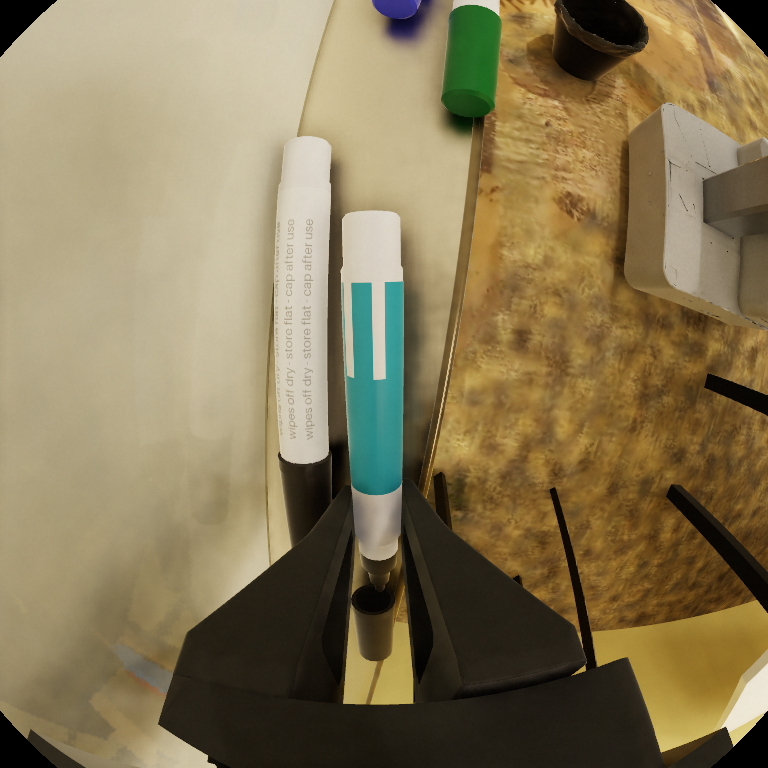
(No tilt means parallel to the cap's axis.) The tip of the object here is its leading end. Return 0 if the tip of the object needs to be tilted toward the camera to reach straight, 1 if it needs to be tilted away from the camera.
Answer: 0
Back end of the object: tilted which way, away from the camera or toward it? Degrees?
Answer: Toward the camera, 5.7°
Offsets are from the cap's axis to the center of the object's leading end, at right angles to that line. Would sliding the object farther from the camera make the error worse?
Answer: Yes
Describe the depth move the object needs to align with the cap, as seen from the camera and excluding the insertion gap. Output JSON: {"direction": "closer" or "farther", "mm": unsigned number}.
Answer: {"direction": "closer", "mm": 2.1}
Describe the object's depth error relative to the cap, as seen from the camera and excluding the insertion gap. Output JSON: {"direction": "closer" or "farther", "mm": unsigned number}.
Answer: {"direction": "farther", "mm": 2.1}
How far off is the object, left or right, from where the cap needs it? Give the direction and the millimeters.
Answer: 2.8 mm right
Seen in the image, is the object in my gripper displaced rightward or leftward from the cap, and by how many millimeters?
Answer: Rightward, 2.8 mm
